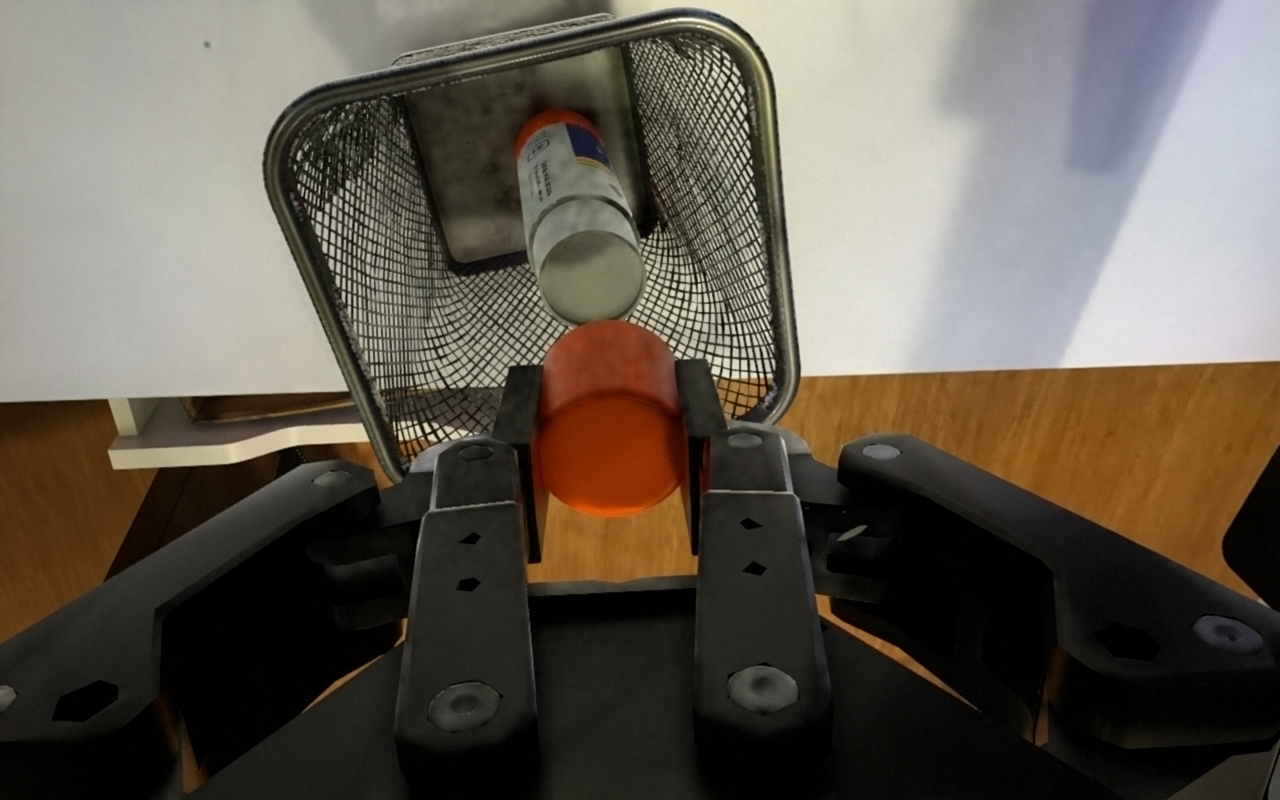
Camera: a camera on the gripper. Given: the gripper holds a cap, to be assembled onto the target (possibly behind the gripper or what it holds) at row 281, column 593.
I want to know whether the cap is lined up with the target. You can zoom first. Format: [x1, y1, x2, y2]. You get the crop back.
[450, 180, 780, 510]
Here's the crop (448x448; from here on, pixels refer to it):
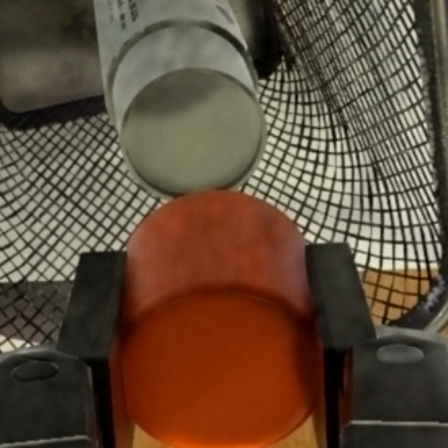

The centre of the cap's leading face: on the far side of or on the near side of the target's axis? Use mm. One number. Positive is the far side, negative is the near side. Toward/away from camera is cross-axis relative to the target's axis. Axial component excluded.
8

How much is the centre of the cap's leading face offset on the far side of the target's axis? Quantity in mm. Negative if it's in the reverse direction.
8

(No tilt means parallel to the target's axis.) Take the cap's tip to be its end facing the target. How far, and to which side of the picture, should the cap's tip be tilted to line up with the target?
5.9° to the left
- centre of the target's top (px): (194, 137)
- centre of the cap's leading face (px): (217, 274)
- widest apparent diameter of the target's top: 148 px
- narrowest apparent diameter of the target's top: 133 px
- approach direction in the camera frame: [-0.15, -0.52, 0.84]
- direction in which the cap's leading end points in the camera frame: [-0.05, -0.53, 0.84]
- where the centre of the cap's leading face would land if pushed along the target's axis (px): (194, 181)
